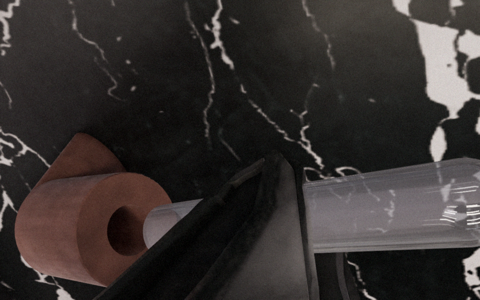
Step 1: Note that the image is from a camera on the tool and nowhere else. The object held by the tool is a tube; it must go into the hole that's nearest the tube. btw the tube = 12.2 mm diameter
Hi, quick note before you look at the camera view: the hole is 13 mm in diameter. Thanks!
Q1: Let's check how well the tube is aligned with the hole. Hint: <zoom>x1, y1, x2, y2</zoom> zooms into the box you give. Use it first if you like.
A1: <zoom>60, 140, 220, 300</zoom>
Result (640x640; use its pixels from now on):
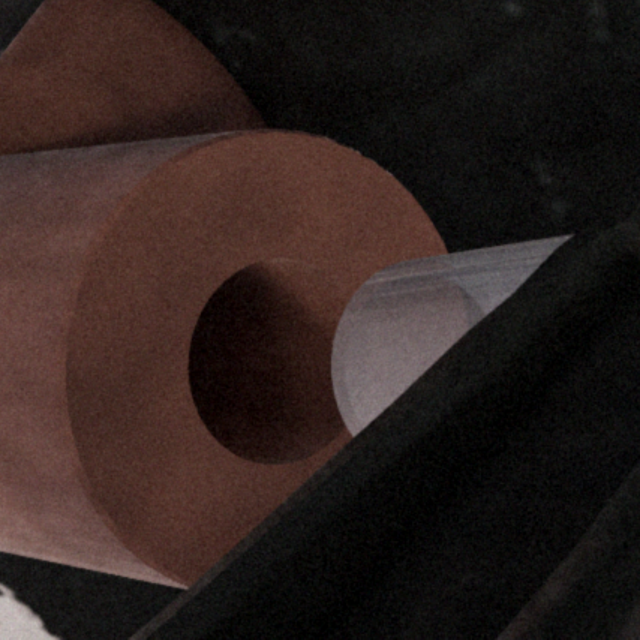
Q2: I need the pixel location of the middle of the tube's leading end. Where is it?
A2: [424, 366]
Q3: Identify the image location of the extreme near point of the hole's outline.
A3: [188, 356]
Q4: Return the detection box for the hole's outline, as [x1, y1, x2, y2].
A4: [188, 258, 367, 465]
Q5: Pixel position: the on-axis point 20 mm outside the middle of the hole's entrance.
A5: [462, 369]
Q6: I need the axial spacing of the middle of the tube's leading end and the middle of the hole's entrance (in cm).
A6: 1.90 cm
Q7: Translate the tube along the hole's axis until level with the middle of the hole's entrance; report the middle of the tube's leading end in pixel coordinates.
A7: [254, 358]
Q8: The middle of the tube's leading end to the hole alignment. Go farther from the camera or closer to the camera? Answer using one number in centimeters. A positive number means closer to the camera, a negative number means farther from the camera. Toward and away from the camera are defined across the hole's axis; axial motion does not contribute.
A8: -0.19
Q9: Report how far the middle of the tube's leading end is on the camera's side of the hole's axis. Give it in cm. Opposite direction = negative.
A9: +0.19
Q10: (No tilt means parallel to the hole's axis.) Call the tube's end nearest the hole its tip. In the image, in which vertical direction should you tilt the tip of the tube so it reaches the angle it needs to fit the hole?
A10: Up
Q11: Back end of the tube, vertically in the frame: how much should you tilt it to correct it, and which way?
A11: 5°, down
